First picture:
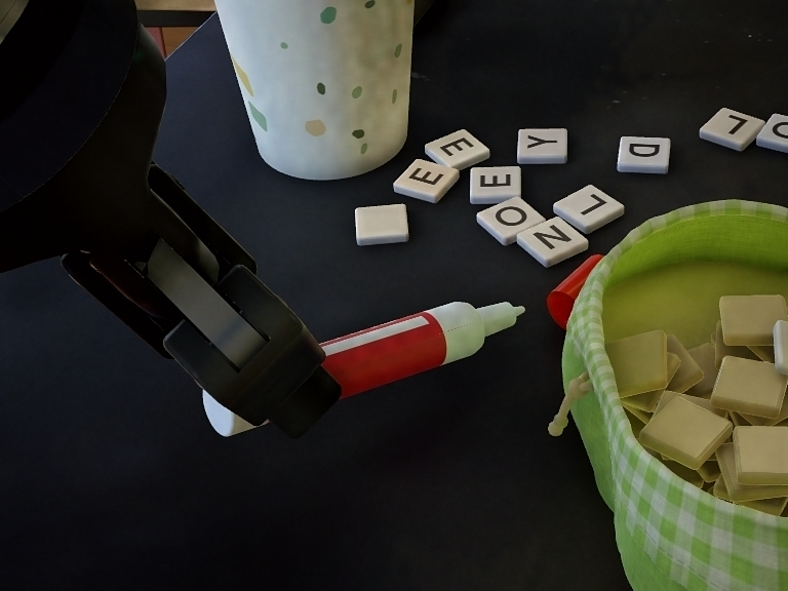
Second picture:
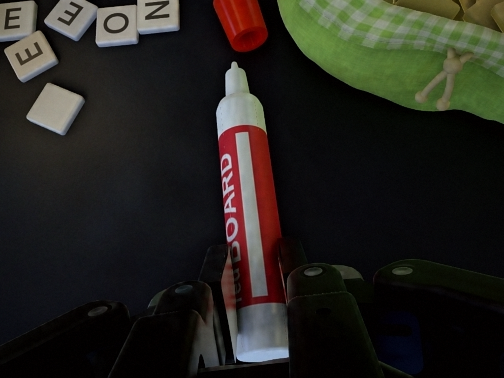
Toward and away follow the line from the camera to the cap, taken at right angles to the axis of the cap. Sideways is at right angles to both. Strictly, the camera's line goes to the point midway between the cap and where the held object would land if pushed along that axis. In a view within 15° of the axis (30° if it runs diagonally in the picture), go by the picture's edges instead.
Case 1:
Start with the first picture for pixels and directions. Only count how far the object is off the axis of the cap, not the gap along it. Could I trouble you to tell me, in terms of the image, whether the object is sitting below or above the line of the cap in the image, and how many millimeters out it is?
Above, 9.3 mm
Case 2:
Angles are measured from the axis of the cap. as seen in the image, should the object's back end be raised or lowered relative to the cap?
it should be lowered.
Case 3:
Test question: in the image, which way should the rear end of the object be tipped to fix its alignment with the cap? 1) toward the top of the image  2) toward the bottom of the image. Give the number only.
2
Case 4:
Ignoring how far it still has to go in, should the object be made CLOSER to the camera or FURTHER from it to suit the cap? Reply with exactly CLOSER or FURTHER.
CLOSER
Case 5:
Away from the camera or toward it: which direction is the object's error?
Away from the camera.
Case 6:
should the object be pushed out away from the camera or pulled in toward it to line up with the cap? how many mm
pulled in toward the camera, 3.8 mm
